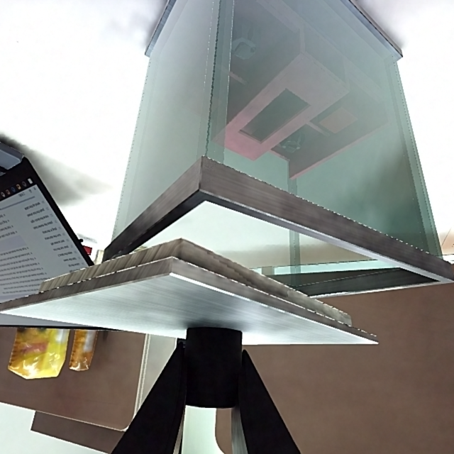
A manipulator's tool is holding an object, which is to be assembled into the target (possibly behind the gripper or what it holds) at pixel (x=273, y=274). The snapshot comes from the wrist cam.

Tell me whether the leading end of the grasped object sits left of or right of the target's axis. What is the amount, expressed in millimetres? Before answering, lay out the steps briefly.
Leading end at (216, 299), target at (273, 274)
Gap along the axis ≈ 11.3 mm
Pushed straight in, it lands at (217, 270)
Its miss has a component of 55.4 px left
Scale that way ≈ 2.48 px/mm
Offset = 55.4 / 2.48 = 22.3 mm
Final answer: 22.3 mm left
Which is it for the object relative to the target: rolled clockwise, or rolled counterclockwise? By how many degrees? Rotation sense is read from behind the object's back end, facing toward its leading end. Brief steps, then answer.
Across its leading end, its midline runs from (159, 306) to (297, 289)
Matched to the target, that would run from (176, 310) to (278, 282)
So it's rolled about 16° clockwise
Final answer: 16 degrees clockwise
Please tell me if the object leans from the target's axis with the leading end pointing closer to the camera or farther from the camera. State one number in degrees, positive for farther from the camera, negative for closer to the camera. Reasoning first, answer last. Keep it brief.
If it were straight, the object would be seen about 82° from end-on
It's seen about 78° from end-on
Its back end leans 82 - 78 = 4° closer to the camera, so its leading end points farther from the camera
Final answer: 4
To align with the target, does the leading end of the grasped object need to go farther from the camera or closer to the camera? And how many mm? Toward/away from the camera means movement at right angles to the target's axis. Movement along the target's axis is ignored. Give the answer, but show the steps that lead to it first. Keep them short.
Leading end at (216, 299), target at (273, 274)
Gap along the axis ≈ 11.3 mm
Pushed straight in, it lands at (217, 270)
Its miss has a component of 1.3 px closer to the camera
Scale that way ≈ 0.57 px/mm
Offset = 1.3 / 0.57 = 2.3 mm
Final answer: 2.3 mm farther
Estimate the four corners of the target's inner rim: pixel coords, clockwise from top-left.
(111, 266), (207, 201), (440, 282), (296, 299)
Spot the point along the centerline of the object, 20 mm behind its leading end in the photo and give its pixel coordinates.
(212, 355)
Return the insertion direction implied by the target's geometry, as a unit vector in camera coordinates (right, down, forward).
[0.05, -0.93, 0.37]
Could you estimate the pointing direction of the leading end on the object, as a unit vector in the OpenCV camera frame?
[0.05, -0.90, 0.43]
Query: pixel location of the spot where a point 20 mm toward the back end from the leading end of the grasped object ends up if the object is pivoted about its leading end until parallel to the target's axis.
(212, 355)
